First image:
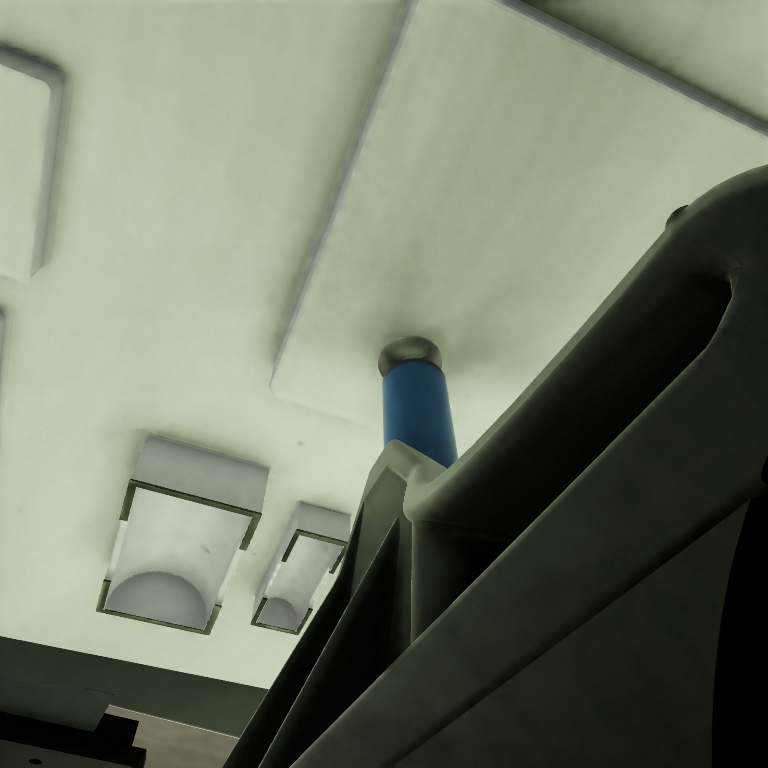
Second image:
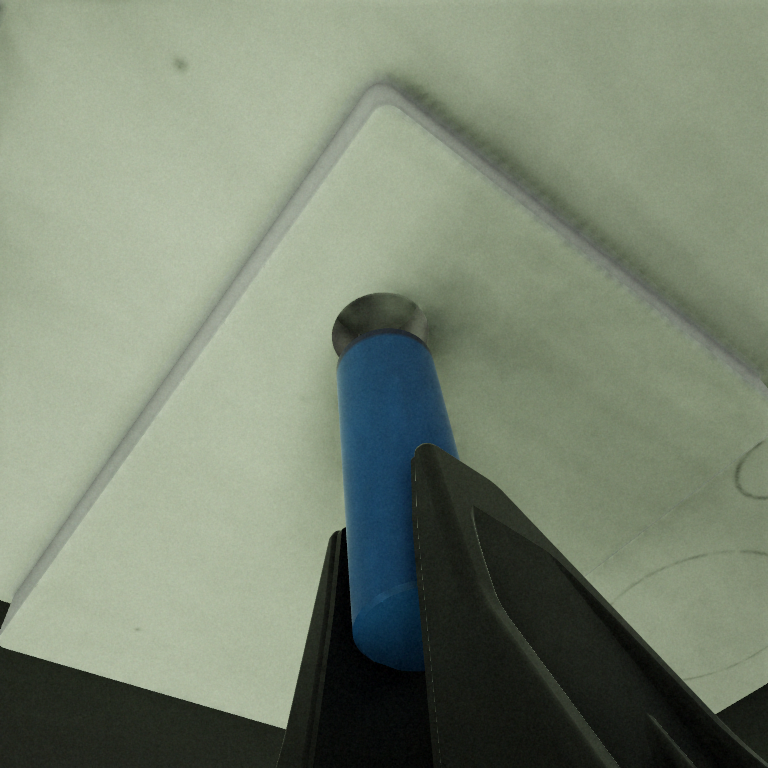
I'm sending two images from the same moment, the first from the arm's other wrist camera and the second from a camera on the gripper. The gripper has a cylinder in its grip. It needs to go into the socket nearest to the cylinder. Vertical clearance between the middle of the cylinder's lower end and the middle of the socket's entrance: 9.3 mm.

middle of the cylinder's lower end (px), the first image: (414, 383)
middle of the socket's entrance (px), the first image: (410, 363)
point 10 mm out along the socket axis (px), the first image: (412, 385)
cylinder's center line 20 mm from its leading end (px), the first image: (418, 434)
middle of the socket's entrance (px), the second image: (380, 336)
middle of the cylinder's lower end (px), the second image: (385, 368)
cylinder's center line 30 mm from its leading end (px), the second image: (407, 498)
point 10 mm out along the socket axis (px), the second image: (385, 368)
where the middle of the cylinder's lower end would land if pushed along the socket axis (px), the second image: (380, 338)
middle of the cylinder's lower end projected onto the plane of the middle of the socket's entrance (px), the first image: (412, 363)
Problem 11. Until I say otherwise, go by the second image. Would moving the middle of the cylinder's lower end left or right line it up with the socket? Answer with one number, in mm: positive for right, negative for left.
0.1
